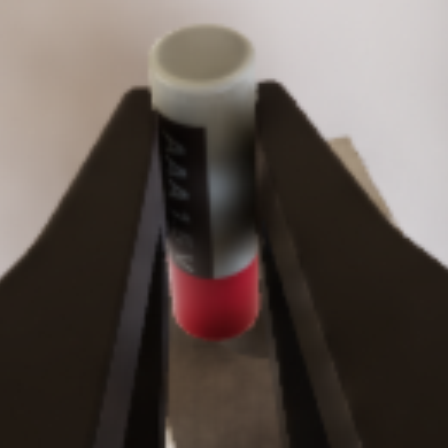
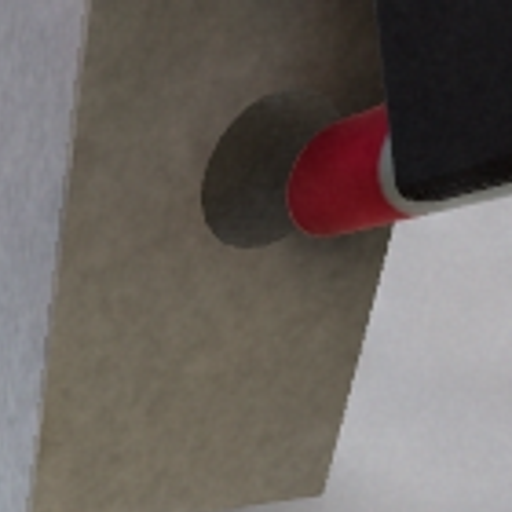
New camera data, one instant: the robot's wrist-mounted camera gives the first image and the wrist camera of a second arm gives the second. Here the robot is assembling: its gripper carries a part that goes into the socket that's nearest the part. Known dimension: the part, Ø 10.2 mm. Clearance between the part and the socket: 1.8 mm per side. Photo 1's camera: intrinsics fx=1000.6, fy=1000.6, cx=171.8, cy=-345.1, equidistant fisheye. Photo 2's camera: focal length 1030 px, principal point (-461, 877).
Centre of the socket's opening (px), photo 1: (267, 317)
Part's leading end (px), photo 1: (216, 314)
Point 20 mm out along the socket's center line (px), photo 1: (262, 200)
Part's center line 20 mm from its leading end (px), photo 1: (211, 214)
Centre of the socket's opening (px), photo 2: (271, 170)
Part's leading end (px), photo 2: (327, 181)
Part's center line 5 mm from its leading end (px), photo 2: (362, 171)
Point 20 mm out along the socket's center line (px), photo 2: (409, 162)
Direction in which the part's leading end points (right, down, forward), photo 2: [0.01, -0.41, 0.91]
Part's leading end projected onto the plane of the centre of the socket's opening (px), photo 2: (325, 182)
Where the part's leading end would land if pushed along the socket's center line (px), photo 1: (216, 316)

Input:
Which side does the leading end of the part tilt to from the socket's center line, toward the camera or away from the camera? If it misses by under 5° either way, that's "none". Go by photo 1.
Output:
Away

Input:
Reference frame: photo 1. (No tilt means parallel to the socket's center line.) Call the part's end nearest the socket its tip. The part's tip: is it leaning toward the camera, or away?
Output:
away

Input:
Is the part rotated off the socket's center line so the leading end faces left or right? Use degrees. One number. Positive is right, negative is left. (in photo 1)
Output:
-1

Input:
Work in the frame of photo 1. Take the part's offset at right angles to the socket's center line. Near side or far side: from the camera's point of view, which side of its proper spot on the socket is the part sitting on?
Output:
Far side

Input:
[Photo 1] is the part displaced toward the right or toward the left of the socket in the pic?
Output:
toward the left

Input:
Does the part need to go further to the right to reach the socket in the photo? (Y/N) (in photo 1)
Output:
Y

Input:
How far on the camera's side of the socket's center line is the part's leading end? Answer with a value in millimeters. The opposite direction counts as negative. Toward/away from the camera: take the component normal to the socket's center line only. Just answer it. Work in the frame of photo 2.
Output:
-6

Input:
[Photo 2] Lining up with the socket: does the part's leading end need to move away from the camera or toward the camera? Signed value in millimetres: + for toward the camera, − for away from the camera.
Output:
+6

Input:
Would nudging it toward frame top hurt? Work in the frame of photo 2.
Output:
No

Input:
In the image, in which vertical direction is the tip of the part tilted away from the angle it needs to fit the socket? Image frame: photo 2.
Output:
Down
